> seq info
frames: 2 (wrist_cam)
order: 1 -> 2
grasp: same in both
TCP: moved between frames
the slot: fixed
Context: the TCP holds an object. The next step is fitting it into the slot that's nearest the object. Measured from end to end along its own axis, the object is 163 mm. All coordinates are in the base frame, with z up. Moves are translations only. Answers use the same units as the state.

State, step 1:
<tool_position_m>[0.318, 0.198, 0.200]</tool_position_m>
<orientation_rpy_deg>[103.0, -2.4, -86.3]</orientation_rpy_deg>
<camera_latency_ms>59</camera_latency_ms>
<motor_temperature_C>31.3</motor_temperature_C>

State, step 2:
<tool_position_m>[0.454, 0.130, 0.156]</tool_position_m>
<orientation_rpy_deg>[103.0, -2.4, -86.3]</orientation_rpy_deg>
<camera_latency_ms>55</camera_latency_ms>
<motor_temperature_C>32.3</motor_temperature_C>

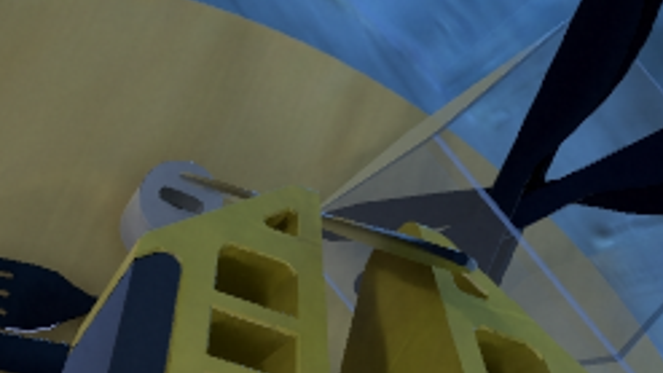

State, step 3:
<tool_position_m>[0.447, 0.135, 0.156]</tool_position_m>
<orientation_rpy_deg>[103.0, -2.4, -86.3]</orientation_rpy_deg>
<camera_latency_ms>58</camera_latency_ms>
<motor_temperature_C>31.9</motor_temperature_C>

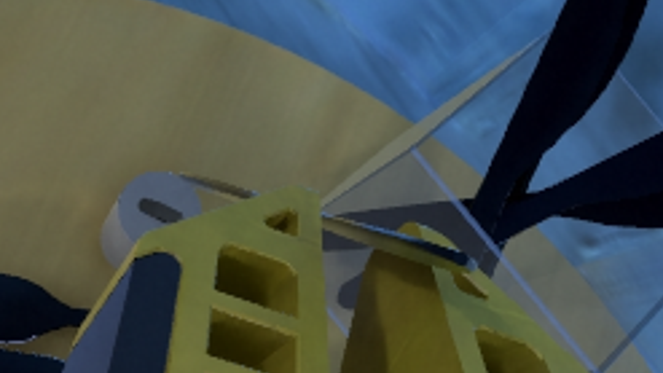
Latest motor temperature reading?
31.9 C
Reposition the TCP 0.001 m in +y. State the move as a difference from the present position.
[0.000, 0.001, 0.000]
